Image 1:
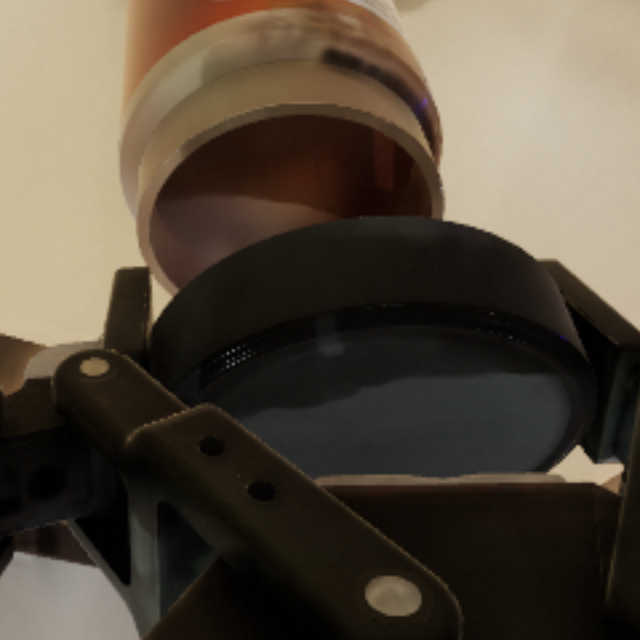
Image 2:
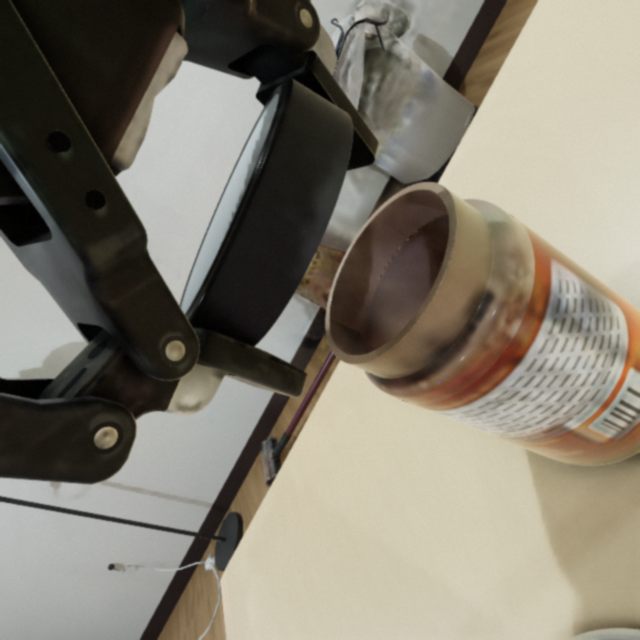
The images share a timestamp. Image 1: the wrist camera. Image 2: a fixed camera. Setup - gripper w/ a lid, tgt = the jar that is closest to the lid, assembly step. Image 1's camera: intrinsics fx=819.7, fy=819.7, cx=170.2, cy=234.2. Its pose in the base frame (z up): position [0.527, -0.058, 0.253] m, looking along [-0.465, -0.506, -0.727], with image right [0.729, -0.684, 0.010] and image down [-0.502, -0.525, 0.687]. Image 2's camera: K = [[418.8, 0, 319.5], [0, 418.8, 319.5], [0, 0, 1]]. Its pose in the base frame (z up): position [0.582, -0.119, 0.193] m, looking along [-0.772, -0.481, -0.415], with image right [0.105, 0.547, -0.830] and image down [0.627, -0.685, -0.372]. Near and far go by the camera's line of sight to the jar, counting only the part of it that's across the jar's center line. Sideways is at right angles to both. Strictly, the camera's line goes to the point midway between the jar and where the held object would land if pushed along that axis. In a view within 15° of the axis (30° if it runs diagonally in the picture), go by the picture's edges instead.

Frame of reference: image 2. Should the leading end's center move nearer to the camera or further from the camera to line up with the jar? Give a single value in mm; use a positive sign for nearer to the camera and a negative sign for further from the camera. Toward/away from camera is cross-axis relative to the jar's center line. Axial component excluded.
-5.0
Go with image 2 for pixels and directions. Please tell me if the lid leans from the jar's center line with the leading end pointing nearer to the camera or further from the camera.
nearer
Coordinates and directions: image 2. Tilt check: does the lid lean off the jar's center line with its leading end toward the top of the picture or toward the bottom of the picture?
up
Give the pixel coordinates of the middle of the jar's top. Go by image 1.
(289, 230)
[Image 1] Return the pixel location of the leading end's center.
(348, 358)
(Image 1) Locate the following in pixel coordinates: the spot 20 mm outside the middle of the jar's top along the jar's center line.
(300, 299)
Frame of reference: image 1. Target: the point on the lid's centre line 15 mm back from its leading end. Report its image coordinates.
(363, 432)
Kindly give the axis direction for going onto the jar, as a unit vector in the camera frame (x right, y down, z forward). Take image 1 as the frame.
[-0.01, -0.69, 0.73]
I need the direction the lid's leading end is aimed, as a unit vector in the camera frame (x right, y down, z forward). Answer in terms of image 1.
[-0.02, -0.72, 0.69]
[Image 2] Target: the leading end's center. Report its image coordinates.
(282, 235)
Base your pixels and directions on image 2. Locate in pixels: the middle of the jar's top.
(379, 271)
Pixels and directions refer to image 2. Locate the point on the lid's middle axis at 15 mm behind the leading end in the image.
(234, 212)
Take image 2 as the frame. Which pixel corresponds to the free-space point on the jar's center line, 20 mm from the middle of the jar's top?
(331, 244)
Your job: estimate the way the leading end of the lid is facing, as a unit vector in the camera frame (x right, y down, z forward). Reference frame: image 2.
[0.86, 0.36, 0.37]
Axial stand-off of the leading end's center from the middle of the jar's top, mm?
37.0 mm
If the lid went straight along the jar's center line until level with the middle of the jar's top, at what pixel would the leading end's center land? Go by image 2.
(379, 287)
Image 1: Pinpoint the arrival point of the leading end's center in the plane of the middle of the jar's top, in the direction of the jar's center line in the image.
(319, 221)
